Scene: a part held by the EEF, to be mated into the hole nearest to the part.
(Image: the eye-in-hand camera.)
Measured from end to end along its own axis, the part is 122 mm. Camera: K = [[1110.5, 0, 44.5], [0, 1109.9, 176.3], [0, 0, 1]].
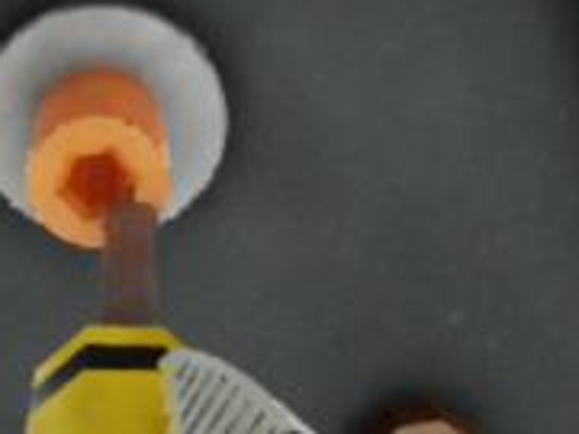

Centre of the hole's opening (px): [97, 184]
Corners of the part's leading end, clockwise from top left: [101, 205], [129, 179], [157, 206], [129, 231]
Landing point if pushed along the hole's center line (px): [129, 191]
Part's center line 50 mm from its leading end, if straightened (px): [133, 345]
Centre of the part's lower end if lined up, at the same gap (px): [96, 197]
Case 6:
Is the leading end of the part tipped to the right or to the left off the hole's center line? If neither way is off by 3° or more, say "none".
none
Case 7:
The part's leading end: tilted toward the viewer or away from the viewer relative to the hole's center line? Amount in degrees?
0°
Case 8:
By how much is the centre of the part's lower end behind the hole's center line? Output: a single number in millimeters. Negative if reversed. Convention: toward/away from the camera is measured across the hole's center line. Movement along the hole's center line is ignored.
2
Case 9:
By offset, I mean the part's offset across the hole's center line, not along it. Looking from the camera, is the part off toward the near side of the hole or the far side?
Far side
